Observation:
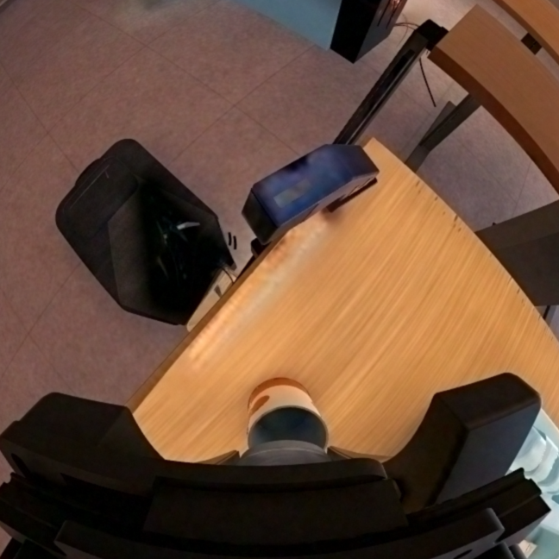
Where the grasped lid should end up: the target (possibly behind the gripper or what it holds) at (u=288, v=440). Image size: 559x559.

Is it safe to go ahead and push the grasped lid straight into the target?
Not yet. Tilt the grasped lid's rear end 7 deg right and 26 deg toward the camera, pivoting on its leading end. Move the grasped lid 4.9 mm right and 1.0 mm away from the camera. Then push it straight in.
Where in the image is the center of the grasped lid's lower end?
(283, 463)
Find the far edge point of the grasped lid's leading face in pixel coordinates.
(290, 481)
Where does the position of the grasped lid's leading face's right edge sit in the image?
(327, 457)
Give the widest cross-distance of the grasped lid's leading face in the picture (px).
88
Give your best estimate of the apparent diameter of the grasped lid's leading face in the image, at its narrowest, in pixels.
42
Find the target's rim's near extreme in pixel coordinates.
(281, 407)
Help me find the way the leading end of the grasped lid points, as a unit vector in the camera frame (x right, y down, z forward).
[-0.02, -0.26, 0.97]
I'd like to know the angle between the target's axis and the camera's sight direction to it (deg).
28
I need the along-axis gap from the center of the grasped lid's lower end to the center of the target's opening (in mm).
24.9
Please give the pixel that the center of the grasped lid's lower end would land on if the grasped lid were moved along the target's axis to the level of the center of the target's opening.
(279, 440)
